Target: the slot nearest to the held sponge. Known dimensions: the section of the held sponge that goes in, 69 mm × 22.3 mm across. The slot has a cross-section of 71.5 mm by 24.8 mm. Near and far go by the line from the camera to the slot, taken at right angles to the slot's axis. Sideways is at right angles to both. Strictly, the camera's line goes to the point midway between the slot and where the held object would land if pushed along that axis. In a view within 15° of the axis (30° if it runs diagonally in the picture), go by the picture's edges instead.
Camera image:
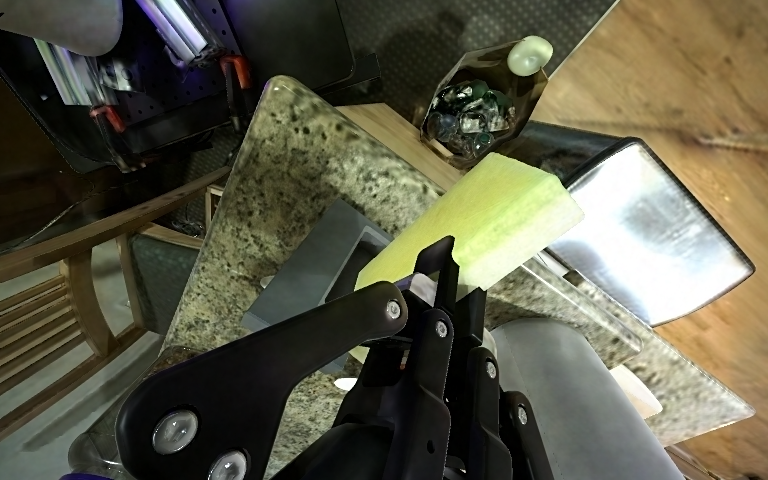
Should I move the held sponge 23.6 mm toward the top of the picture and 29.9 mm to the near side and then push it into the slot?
Not yet. That move goes the wrong way. Swing the held sponge's rear end 5° toward the bottom of the picture and 27° to the near side, pivoting on its leading end. Shift the held sponge 23.6 mm toward the top of the picture and 29.9 mm to the far side. Then push it straight in.
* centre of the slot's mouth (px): (360, 271)
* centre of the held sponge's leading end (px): (362, 314)
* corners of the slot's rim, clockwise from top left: (365, 230), (389, 247), (354, 322), (322, 302)
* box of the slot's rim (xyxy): [322, 230, 389, 322]
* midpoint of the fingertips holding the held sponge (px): (451, 261)
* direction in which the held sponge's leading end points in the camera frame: [-0.69, 0.64, 0.33]
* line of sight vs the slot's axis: 35°
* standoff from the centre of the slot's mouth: 19.5 mm
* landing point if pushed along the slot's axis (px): (349, 321)
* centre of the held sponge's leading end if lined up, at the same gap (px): (373, 260)
